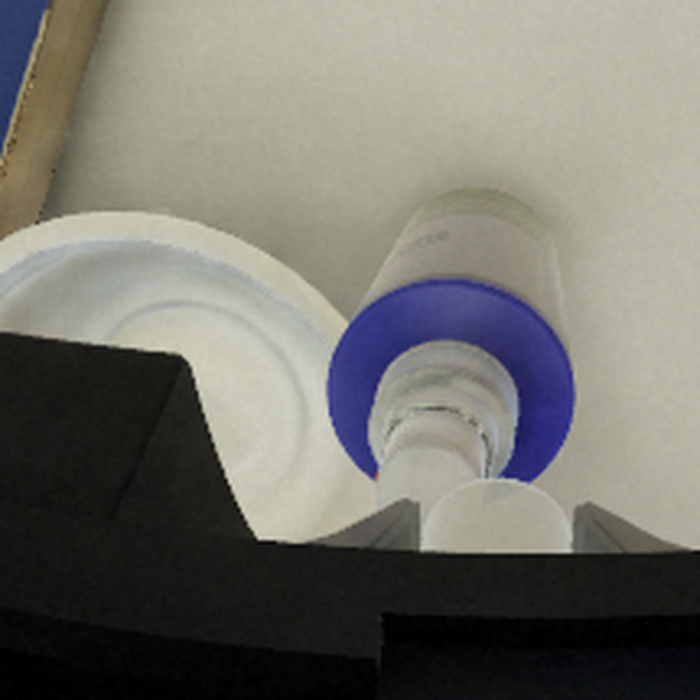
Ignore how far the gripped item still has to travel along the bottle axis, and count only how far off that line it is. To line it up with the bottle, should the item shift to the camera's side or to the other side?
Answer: the camera's side
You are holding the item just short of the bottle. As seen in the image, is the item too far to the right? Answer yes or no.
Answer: Yes
